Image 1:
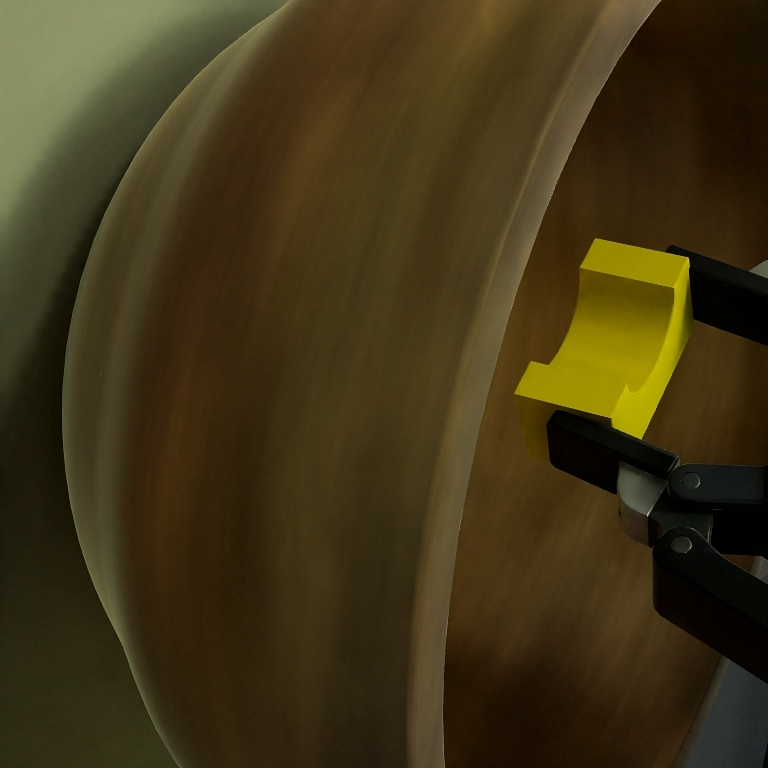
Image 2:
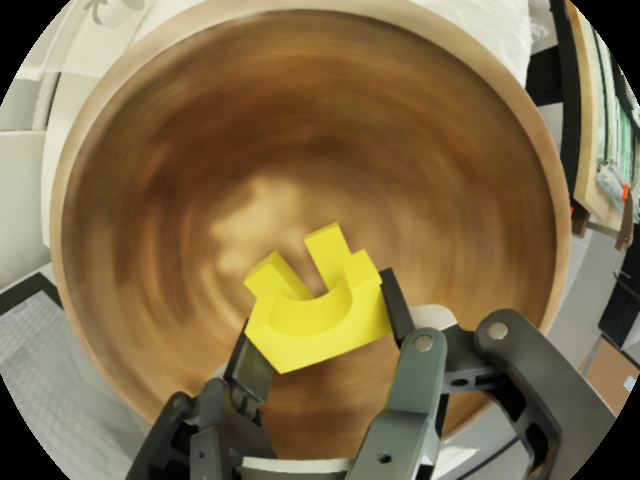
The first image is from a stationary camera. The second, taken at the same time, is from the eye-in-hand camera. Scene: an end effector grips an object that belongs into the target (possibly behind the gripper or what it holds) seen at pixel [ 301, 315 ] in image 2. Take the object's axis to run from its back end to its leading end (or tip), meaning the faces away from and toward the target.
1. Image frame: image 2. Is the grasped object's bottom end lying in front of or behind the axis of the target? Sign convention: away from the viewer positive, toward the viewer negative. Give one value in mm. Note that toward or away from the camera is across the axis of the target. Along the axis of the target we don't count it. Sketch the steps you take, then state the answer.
Image 2: leading end at (321, 297), target at (301, 315)
Image 1: leading end at (561, 345), target at (520, 406)
Let g be the gap along the axis, d the offset away from image 2's camera, and s the offset to the right in image 2
s ≈ 10.1 mm
In image 2 it looks -10.5 mm out along the axis: 0.58 g + 0.82 d - 0.05 s = -10.5
In image 1 it looks 7.2 mm out along the axis: 0.93 g + 0.17 d + 0.33 s = 7.2
Solving: g = 7.3 mm, d = -17.4 mm
Answer: -17.4
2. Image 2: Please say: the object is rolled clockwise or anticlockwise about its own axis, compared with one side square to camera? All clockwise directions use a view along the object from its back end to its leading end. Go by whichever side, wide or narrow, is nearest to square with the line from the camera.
Anticlockwise
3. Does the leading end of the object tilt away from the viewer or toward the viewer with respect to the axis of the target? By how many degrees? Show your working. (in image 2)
If it were straight, the object would be seen about 31° from end-on
It's seen about 32° from end-on
Its back end leans 32 - 31 = 1° away from the viewer, so its leading end points toward the viewer
Answer: Toward, 1°
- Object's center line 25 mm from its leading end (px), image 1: (642, 365)
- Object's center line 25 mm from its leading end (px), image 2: (323, 327)
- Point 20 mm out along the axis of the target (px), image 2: (299, 338)
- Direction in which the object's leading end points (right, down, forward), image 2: [-0.03, -0.31, 0.95]
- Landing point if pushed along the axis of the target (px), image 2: (321, 290)
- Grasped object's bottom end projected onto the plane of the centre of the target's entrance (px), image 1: (538, 340)
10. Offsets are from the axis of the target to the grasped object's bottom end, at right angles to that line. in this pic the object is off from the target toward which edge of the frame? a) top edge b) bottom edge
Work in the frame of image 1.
a
